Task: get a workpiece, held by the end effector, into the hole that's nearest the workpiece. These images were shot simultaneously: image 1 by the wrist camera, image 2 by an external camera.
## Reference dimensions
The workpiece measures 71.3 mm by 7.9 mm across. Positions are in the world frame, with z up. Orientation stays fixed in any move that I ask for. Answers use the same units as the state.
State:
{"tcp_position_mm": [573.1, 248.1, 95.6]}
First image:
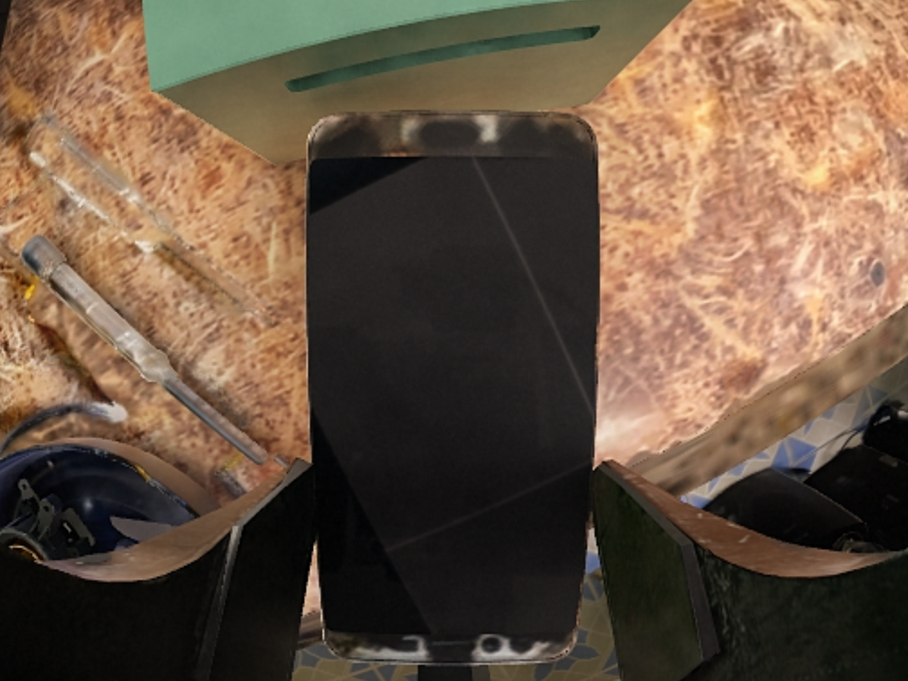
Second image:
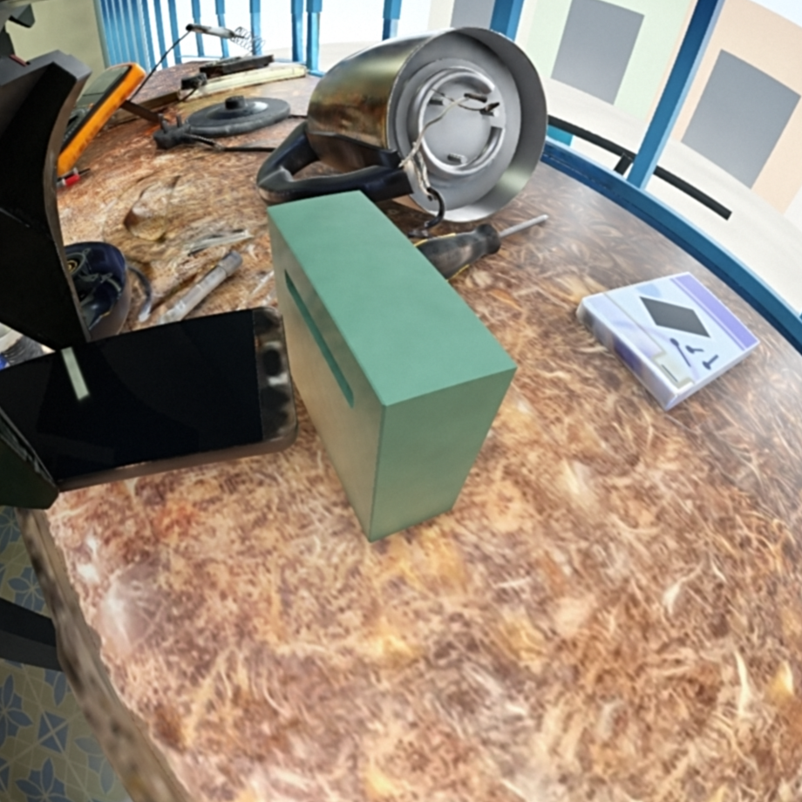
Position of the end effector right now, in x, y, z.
[573.1, 248.1, 95.6]
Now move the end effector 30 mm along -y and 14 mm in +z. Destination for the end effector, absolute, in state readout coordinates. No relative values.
[573.1, 218.1, 109.6]
